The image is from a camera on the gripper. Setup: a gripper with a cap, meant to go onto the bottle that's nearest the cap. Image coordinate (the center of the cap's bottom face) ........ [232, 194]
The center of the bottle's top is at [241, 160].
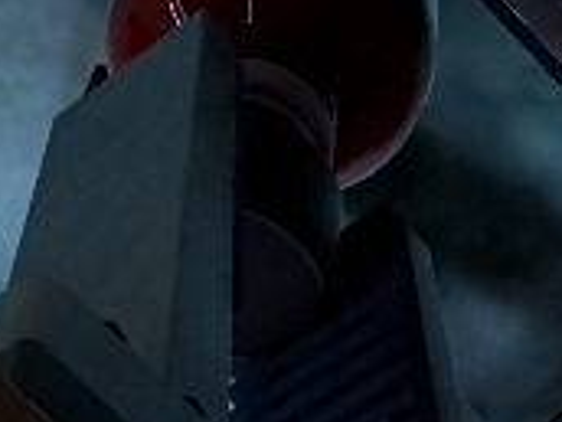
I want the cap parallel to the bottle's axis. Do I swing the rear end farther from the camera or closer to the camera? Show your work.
If it were straight, the cap would be seen about 37° from end-on
It's seen about 43° from end-on
Its rear end leans 43 - 37 = 6° farther from the camera, so its leading end points closer to the camera
So: closer
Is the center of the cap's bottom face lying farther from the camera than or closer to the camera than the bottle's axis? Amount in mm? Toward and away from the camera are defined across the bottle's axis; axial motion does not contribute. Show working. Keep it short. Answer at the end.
Leading end at [232, 194], bottle at [241, 160]
Gap along the axis ≈ 4.3 mm
Pushed straight on, it lands at [237, 173]
Its miss has a component of 13.6 px farther from the camera
Scale that way ≈ 6.85 px/mm
Offset = 13.6 / 6.85 = 2.0 mm
So: 2.0 mm farther
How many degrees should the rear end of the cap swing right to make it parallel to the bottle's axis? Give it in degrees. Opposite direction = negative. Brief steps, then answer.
Leading end at [232, 194]
10 mm back along its center line: [220, 255]
If it were straight, that would be at [219, 248]
The difference has a component of 2.7 px right
At about 8.93 px/mm, that's 2.7 / 8.93 = 0.3 mm
Its rear end leans asin(0.3 / 10) = 2° that way, so its leading end points left
So: -2
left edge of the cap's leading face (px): [126, 169]
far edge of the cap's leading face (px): [213, 272]
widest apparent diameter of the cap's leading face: 219 px
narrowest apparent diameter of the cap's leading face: 164 px
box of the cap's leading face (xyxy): [126, 107, 341, 276]
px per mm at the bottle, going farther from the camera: 6.9
